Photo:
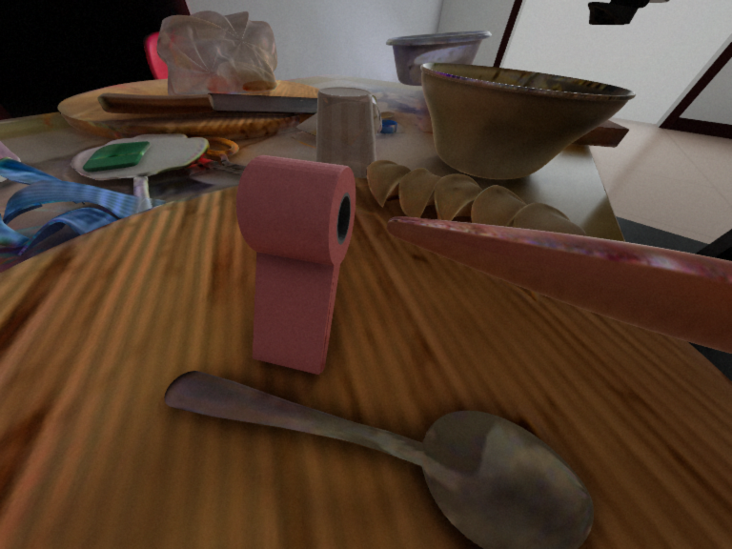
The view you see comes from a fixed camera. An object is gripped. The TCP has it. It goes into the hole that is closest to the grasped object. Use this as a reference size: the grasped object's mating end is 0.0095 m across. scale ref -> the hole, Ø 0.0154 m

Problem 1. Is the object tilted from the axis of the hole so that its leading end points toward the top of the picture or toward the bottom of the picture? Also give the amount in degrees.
up, 5°

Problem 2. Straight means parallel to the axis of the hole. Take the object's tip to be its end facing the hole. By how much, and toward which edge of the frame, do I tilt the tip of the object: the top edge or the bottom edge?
5° toward the bottom edge

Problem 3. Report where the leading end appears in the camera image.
(387, 224)

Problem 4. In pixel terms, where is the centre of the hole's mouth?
(344, 219)

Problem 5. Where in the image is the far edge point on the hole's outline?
(349, 220)

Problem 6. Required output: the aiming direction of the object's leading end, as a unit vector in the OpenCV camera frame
[-0.96, -0.26, 0.10]

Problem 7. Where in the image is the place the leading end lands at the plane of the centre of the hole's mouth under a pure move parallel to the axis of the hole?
(344, 217)

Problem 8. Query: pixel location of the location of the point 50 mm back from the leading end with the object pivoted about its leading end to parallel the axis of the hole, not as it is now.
(545, 249)
